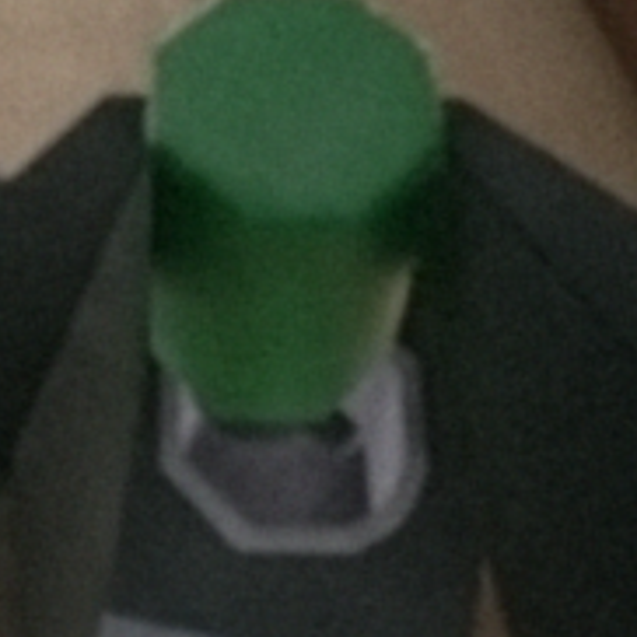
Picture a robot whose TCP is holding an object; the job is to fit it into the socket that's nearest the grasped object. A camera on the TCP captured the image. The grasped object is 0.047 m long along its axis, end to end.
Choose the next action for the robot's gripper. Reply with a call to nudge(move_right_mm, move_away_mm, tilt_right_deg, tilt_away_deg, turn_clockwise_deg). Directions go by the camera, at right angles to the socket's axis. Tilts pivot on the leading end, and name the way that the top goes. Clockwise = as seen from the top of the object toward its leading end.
nudge(3.5, -1.4, 0, -6, 0)
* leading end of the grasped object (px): [258, 379]
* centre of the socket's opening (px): [291, 412]
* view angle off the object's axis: 24 deg
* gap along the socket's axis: 3 mm
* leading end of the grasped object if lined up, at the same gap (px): [293, 401]
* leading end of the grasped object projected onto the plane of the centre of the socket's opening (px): [257, 390]
